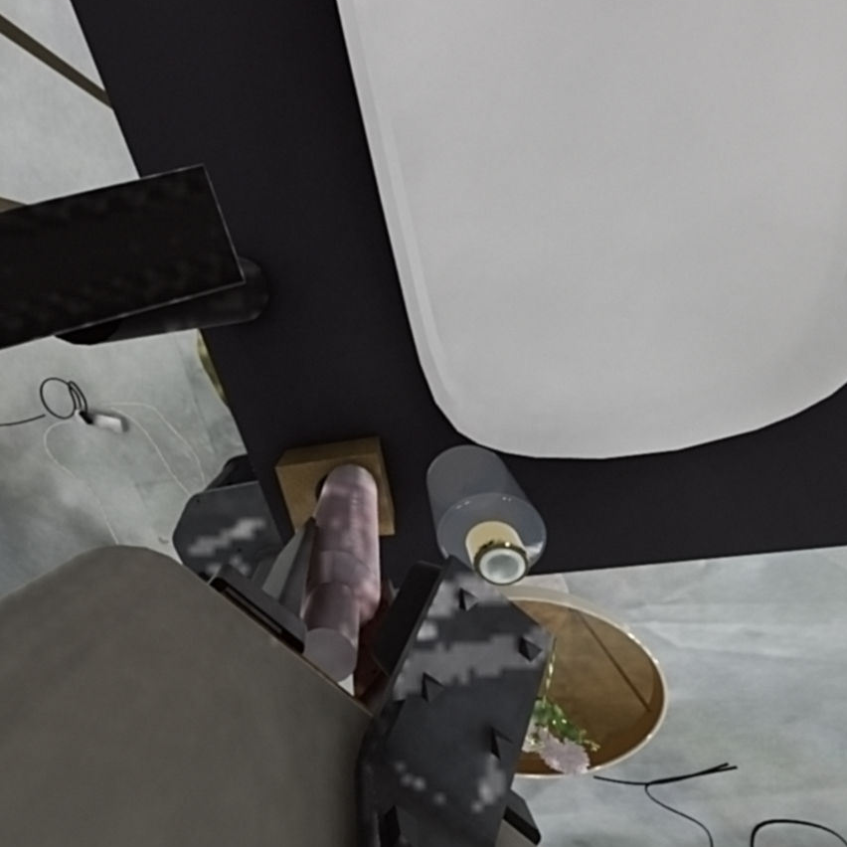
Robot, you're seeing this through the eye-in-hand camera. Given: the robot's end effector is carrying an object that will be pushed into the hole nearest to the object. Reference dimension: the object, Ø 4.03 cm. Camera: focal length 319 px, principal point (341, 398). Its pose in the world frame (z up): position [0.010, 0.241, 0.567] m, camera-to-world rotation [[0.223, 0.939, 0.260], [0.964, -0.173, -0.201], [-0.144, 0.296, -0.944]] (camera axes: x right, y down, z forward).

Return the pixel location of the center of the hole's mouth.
(341, 495)
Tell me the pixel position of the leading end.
(350, 489)
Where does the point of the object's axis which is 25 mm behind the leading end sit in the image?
(348, 503)
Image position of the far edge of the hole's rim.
(337, 516)
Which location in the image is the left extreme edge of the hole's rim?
(317, 489)
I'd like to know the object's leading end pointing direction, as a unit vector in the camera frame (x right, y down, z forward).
[0.09, -0.13, 0.99]
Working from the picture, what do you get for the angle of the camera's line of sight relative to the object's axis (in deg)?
23
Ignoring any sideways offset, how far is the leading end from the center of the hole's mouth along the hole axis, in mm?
5.4 mm
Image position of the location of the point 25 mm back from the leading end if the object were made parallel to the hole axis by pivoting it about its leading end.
(346, 508)
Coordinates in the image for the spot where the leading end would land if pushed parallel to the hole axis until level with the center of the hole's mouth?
(351, 485)
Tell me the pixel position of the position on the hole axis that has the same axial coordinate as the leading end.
(340, 499)
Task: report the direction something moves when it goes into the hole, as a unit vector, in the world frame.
[0.00, 0.00, -1.00]
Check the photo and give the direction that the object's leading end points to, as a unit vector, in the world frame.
[0.16, -0.09, -0.98]
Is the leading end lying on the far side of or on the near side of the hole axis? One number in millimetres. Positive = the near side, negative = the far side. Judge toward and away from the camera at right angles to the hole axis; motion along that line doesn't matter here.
11.7
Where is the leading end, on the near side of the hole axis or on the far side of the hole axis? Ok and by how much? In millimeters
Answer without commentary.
11.7 mm to the near side
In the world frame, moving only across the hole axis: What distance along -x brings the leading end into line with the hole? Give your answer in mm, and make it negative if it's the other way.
-8.5
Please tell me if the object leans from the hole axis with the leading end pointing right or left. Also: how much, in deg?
1° left
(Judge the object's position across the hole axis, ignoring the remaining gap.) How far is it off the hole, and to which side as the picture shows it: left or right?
5.3 mm to the right
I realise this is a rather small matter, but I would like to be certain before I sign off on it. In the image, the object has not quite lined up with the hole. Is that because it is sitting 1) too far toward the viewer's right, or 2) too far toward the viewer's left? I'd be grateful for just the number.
1
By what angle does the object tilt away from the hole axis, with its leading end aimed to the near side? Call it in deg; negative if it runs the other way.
-11
